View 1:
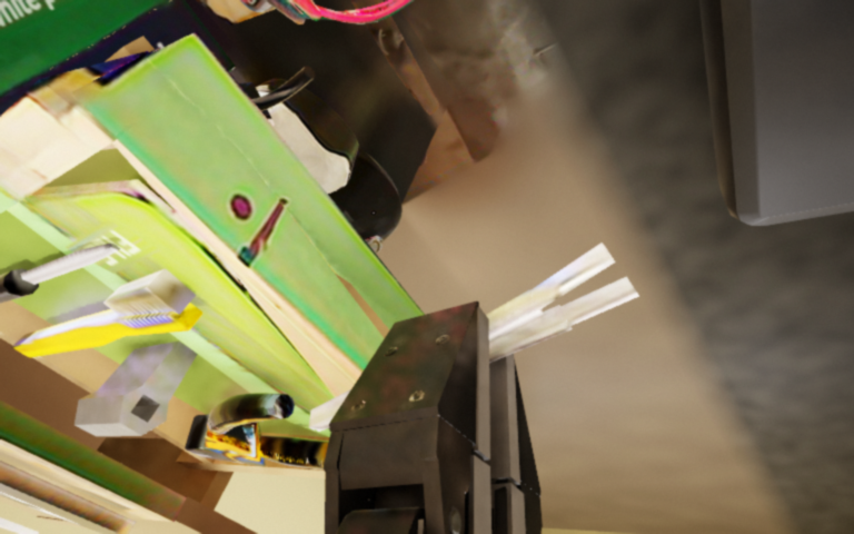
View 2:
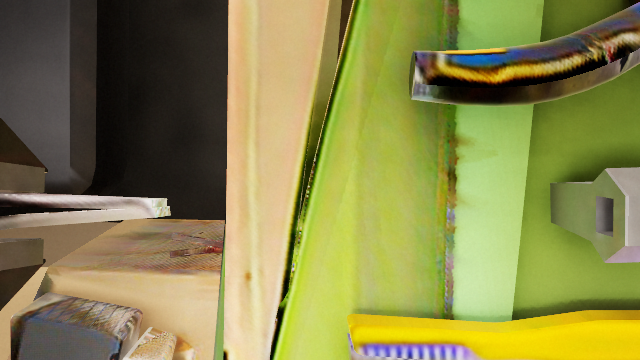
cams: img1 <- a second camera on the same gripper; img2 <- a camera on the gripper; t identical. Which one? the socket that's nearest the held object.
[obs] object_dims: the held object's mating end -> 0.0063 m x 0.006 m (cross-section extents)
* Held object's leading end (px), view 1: [314, 421]
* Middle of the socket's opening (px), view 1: [145, 408]
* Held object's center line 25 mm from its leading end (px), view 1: [380, 390]
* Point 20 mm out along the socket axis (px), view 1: [171, 406]
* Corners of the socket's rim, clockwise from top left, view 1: [143, 394], [160, 404], [147, 422], [130, 412]
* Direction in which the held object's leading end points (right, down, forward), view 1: [-0.84, 0.46, 0.28]
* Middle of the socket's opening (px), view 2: [604, 215]
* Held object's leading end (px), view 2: [162, 207]
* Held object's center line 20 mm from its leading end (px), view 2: [85, 210]
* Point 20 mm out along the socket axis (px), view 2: [518, 218]
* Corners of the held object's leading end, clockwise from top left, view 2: [154, 199], [169, 198], [170, 215], [155, 217]
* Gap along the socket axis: 99.5 mm
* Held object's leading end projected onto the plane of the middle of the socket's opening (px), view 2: [616, 196]
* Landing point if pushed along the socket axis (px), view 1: [147, 426]

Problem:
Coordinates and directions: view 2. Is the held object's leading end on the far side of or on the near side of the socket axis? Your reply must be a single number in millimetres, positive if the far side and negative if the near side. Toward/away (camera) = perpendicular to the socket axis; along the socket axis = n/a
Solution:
-6.1

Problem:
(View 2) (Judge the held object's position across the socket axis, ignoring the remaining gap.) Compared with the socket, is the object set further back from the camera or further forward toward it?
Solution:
Further forward

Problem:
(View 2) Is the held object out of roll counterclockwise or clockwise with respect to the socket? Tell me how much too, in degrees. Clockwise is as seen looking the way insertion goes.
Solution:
3 deg counterclockwise

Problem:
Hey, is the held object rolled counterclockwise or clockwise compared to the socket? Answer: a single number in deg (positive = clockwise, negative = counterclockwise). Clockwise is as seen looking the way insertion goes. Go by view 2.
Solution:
-3

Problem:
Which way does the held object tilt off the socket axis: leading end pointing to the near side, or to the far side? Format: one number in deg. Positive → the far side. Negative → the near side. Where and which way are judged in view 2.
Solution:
-20

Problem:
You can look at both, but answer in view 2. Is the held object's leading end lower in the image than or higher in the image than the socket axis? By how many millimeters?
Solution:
4.3 mm higher

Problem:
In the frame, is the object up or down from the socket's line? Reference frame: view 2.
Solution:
It's up from the line in the frame.

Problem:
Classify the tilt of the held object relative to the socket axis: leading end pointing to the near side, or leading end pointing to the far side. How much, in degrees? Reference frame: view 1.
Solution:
9 deg to the near side

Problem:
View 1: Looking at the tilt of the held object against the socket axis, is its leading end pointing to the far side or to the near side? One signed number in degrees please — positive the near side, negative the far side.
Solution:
9
